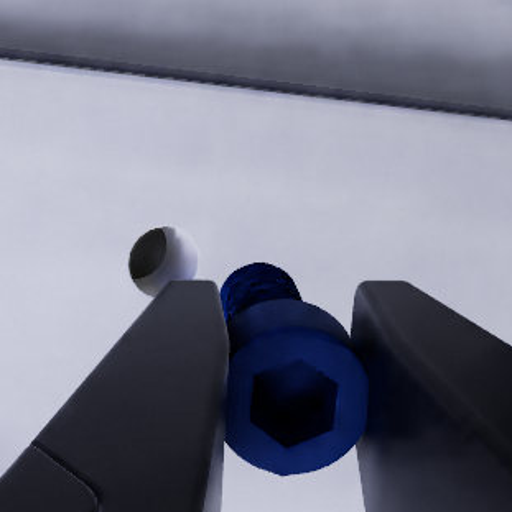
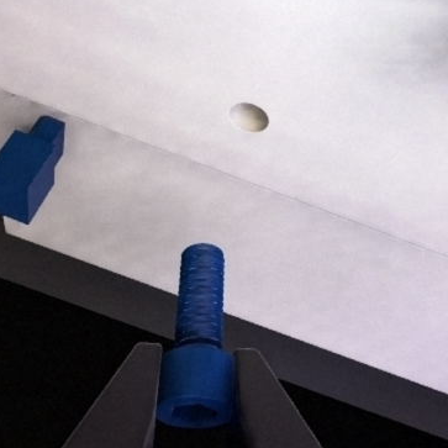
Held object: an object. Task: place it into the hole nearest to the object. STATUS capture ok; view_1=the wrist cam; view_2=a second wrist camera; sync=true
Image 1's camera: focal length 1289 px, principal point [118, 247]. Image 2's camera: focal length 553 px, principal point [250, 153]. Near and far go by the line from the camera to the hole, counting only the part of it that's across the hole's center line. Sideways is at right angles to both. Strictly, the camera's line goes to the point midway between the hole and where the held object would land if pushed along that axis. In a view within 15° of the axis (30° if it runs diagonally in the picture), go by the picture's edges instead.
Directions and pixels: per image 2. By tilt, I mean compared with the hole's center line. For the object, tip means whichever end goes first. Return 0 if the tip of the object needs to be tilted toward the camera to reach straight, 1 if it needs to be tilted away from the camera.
0

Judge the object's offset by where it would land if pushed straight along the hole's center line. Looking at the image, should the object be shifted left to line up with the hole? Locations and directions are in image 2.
Yes

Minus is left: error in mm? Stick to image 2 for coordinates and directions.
0.8 mm

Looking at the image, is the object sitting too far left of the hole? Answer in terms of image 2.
No

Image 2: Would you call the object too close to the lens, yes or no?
No

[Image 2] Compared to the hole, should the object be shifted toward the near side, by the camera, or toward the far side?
Toward the near side, 1.7 mm.

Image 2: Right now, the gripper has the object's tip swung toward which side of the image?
Left
